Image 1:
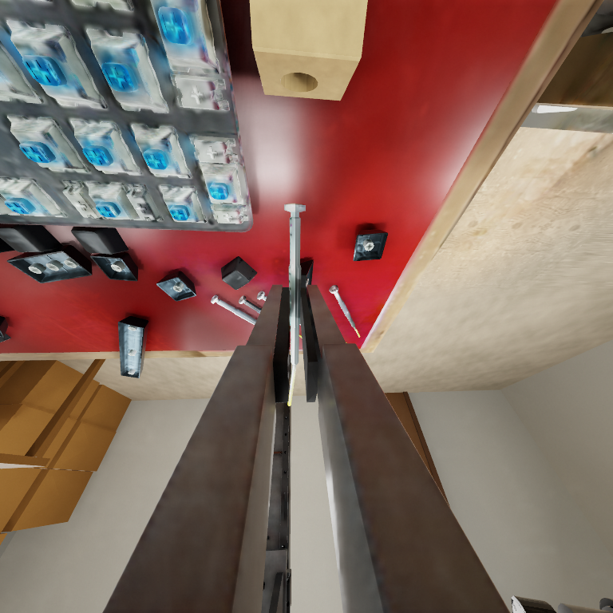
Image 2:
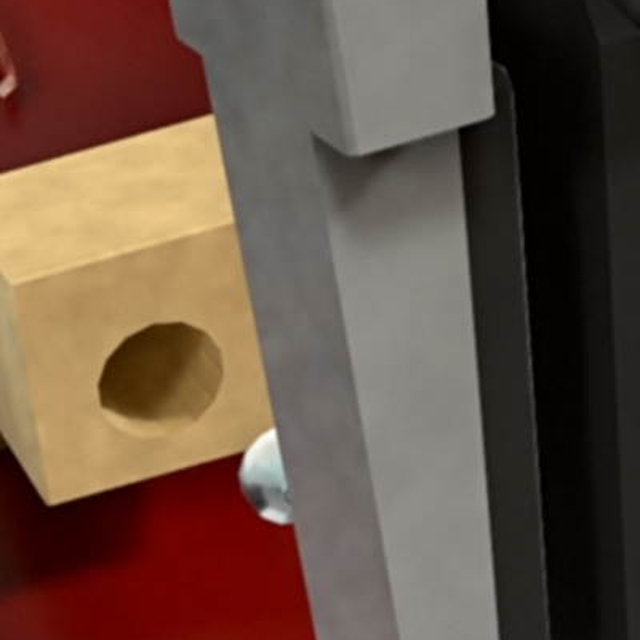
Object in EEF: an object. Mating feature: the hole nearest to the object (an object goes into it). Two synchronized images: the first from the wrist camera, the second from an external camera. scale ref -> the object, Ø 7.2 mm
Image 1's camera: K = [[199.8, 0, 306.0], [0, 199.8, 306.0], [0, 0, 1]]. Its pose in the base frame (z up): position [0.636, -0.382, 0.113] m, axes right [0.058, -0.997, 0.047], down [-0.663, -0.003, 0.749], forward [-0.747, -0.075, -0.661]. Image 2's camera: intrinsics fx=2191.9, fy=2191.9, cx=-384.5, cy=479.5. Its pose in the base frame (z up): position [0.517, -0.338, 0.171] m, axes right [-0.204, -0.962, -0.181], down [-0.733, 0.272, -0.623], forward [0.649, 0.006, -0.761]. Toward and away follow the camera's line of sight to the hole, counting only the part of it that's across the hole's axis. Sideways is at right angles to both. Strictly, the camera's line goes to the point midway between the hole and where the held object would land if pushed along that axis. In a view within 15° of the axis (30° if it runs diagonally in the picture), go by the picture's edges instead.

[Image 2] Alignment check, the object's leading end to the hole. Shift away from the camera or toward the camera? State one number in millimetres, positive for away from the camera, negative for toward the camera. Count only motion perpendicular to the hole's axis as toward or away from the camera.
8.4

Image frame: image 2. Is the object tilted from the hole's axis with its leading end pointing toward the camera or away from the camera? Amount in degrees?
Away, 2°
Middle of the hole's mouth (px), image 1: [299, 83]
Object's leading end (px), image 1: [295, 203]
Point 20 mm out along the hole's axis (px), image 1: [298, 165]
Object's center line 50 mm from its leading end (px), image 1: [293, 332]
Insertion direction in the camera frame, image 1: [0.04, -0.88, -0.46]
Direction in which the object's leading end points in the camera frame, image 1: [0.04, -0.90, -0.42]
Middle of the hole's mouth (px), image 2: [160, 380]
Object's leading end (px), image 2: [285, 466]
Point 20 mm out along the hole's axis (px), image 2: [249, 489]
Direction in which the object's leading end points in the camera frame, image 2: [-0.11, -0.43, 0.90]
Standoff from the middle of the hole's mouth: 31.7 mm
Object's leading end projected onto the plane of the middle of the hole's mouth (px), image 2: [136, 292]
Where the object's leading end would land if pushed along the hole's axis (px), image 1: [296, 64]

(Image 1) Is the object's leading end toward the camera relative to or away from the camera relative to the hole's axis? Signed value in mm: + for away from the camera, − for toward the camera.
-8.9

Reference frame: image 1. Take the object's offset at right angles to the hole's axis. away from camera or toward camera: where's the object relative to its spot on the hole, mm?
toward camera, 8.9 mm
